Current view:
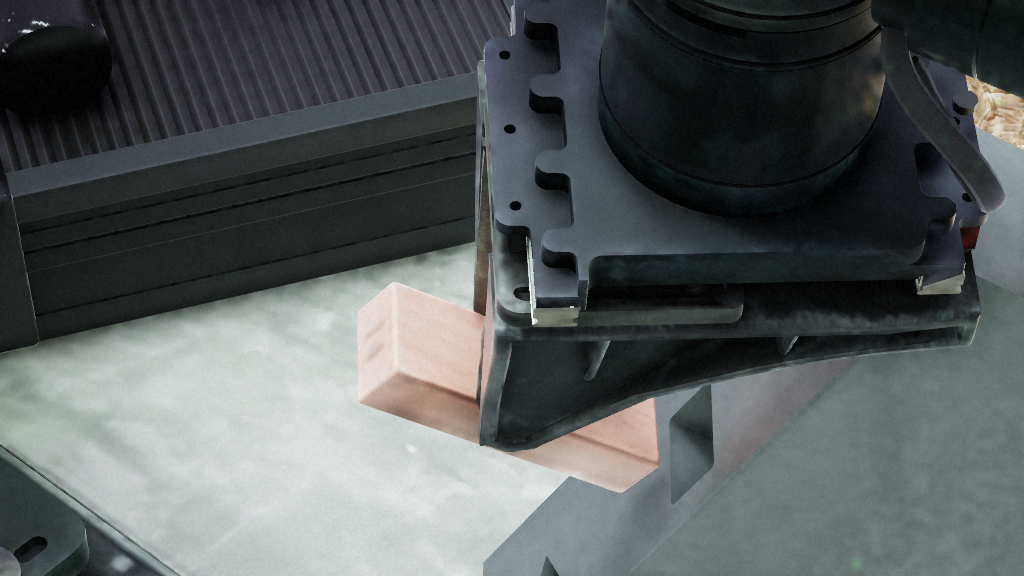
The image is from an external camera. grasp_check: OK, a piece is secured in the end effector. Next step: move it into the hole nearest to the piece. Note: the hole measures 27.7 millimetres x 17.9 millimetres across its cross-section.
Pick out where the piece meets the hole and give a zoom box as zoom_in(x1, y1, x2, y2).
zoom_in(290, 6, 860, 576)
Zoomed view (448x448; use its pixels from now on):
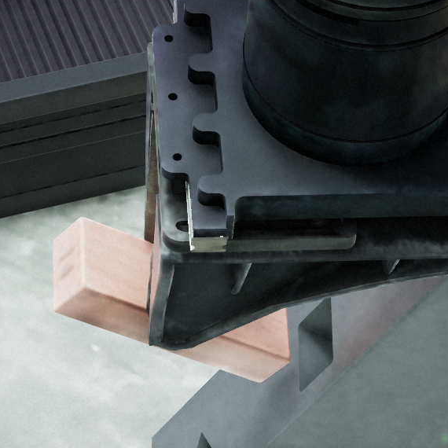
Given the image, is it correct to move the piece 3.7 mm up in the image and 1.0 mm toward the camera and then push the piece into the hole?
Not yet. Tilt the piece's tail end 3° up in the image and 8° away from the camera, pivoting on its leading end. Turn it 6° counterclockwise, as seen from its tail end. Then make that move, and slide it straight in.
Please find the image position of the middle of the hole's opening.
x=315, y=342
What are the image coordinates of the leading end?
x=273, y=337
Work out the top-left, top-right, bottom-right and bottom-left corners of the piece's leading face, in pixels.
x=255, y=314, x=286, y=291, x=292, y=362, x=260, y=384
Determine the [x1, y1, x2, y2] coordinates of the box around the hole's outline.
[298, 292, 333, 393]
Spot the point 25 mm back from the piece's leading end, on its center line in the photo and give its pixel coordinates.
x=207, y=314
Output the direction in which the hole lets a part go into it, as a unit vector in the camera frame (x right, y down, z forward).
[0.85, 0.38, 0.37]
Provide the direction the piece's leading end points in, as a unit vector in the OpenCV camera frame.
[0.81, 0.31, 0.50]
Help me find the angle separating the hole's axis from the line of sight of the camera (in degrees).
64
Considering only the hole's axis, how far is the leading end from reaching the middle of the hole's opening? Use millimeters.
13.1 mm
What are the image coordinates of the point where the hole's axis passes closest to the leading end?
x=279, y=327
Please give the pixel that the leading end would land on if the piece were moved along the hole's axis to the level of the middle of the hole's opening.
x=309, y=353
